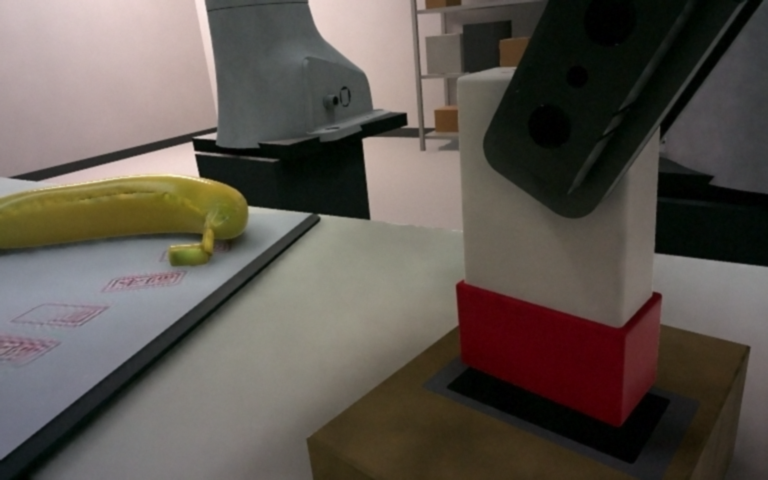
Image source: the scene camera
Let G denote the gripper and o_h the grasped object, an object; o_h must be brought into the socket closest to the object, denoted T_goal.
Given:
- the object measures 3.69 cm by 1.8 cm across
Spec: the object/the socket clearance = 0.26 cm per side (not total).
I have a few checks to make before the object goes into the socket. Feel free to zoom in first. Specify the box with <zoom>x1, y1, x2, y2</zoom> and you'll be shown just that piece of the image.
<zoom>388, 100, 768, 480</zoom>
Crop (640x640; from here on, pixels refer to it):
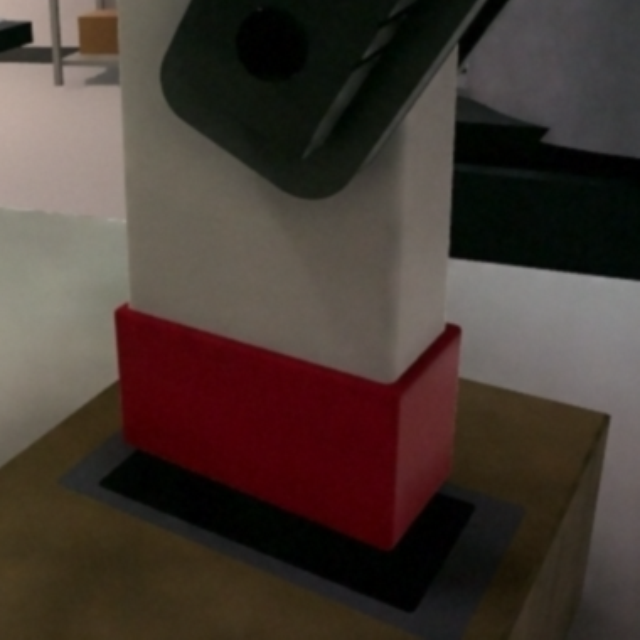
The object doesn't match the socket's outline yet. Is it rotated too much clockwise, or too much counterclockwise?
It's rotated too much clockwise.
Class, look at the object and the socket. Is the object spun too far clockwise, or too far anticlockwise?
clockwise
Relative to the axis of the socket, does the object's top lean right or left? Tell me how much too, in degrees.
Left, 1 deg
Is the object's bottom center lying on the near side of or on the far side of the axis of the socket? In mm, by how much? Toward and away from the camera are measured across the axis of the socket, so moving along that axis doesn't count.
Far side, 0.2 mm
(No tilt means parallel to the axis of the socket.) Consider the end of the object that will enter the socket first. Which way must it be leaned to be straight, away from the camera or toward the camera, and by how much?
Toward the camera, 2°
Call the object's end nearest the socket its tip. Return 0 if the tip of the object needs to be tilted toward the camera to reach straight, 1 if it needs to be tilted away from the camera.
0
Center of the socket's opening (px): [278, 494]
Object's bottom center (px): [277, 457]
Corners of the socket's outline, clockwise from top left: [95, 484], [183, 409], [477, 505], [412, 615]
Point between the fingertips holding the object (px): [322, 58]
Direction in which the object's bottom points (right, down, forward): [0.11, 0.92, 0.37]
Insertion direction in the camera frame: [0.09, 0.93, 0.35]
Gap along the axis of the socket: 5.5 mm
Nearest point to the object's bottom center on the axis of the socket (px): [278, 458]
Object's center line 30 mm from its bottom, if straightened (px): [281, 242]
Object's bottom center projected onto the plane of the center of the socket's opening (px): [277, 493]
